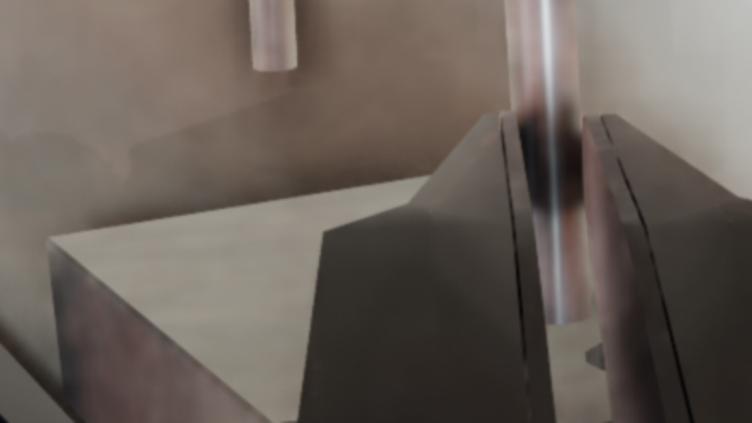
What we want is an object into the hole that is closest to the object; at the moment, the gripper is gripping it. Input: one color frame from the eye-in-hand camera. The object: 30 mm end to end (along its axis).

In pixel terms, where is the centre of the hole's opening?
(644, 354)

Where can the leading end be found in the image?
(557, 316)

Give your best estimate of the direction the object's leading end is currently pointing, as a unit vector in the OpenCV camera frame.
[0.07, 0.98, 0.17]

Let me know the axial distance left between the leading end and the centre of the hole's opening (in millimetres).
4.2

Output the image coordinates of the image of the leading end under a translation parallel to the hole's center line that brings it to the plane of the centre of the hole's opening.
(560, 366)

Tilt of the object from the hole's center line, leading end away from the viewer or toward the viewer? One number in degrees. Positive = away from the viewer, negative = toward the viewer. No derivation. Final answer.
-3

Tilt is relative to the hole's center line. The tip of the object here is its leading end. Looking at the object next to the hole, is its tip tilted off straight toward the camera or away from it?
Its tip is tilted off toward the camera.

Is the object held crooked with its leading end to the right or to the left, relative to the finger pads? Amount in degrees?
2 deg right

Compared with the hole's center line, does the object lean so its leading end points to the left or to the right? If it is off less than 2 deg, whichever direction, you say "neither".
neither

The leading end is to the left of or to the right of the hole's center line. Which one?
left

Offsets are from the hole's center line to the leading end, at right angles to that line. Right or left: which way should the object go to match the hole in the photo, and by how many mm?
Right, 6.8 mm

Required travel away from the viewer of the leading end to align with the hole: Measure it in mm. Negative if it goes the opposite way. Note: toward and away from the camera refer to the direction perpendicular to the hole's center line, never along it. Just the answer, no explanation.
2.2

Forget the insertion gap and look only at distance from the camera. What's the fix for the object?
Move it away from the camera.

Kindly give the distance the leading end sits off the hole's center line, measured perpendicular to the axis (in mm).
7.2

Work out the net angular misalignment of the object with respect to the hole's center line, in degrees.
3
